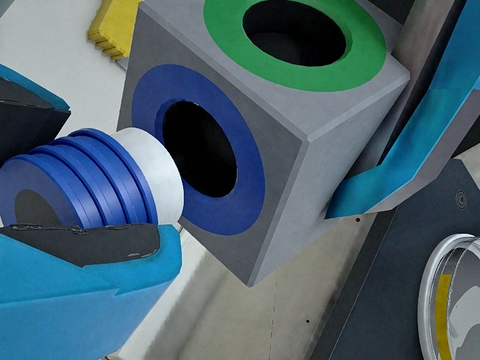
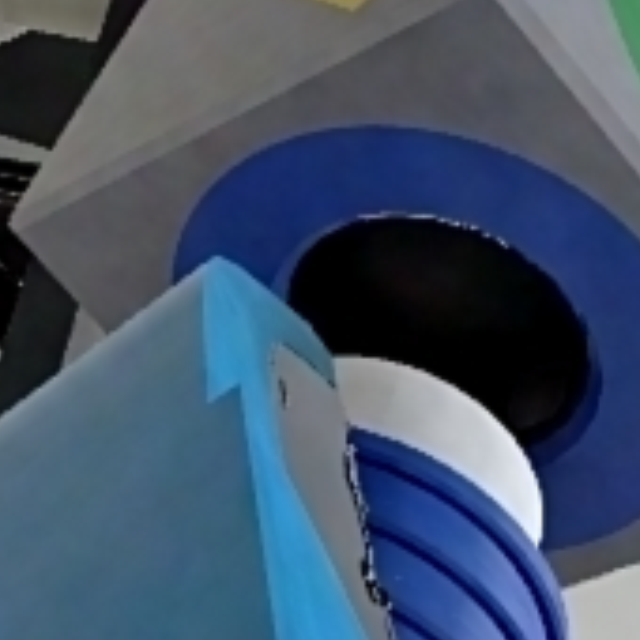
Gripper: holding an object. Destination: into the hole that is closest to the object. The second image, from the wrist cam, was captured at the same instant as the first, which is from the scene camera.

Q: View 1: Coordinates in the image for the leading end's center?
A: (148, 177)

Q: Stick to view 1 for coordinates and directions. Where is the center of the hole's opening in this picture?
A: (194, 152)

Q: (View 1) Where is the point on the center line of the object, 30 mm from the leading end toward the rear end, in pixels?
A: (67, 217)

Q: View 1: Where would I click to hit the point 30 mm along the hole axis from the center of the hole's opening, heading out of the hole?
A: (121, 194)

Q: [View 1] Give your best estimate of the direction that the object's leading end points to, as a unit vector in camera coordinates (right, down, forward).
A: [0.68, -0.37, 0.63]

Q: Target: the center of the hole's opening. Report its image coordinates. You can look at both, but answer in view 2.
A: (431, 349)

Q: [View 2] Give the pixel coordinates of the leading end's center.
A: (381, 481)

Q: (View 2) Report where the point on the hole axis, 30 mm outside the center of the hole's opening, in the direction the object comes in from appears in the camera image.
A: (353, 572)

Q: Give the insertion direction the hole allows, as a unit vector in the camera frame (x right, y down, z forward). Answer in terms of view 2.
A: [0.30, -0.46, 0.84]

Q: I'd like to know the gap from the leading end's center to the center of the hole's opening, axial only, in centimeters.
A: 1.90 cm

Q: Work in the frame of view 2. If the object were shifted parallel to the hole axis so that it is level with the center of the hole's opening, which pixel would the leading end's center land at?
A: (428, 346)

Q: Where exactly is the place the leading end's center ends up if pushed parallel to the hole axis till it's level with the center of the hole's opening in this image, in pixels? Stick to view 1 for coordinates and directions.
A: (193, 151)

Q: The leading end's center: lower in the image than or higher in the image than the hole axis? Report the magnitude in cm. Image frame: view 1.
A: higher, 0.04 cm

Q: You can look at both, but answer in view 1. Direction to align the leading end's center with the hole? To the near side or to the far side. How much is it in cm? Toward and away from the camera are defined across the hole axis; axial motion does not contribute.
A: near side, 0.02 cm

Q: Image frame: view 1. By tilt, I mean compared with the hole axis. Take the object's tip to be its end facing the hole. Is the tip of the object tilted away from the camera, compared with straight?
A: Yes

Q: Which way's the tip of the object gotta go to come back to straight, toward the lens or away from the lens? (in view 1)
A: Toward
